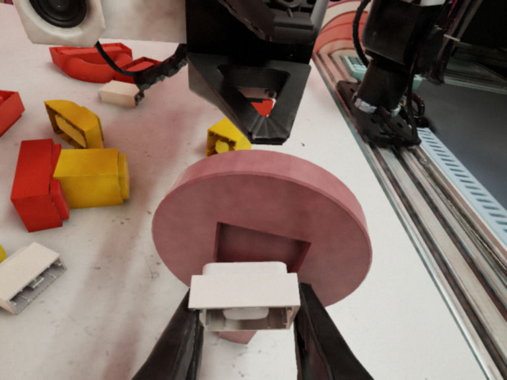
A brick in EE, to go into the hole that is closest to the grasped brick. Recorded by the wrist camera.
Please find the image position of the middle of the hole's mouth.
(256, 260)

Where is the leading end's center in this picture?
(245, 277)

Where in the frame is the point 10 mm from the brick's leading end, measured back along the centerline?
(245, 306)

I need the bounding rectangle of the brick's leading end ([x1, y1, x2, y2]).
[201, 260, 287, 290]

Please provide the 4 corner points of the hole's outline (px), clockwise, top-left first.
(217, 221), (311, 242), (288, 292), (211, 274)

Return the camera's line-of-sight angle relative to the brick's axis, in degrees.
70 deg

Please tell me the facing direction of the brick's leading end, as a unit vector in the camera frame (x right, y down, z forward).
[-0.02, -0.79, 0.61]

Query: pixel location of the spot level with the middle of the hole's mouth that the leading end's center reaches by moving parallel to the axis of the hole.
(249, 259)

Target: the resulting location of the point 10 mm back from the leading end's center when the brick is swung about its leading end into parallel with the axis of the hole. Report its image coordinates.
(240, 303)

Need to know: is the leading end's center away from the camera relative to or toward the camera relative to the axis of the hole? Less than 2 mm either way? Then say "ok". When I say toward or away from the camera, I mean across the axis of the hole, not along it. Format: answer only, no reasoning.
ok

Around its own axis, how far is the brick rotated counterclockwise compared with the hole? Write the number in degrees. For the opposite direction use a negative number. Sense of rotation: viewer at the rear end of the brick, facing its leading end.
+9

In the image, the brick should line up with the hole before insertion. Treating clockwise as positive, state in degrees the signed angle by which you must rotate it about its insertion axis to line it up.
+9°

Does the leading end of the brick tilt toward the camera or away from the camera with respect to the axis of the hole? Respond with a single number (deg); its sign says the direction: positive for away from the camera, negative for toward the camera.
-12

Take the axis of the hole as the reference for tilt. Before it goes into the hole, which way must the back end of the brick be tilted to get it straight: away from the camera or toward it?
The back end must be tilted 12° toward the camera.

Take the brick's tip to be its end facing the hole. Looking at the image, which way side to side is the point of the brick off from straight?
Left

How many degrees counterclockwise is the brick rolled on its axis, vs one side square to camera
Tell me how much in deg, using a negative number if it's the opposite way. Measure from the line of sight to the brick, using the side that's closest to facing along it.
+1

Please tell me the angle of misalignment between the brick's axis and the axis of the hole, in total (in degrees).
16 deg
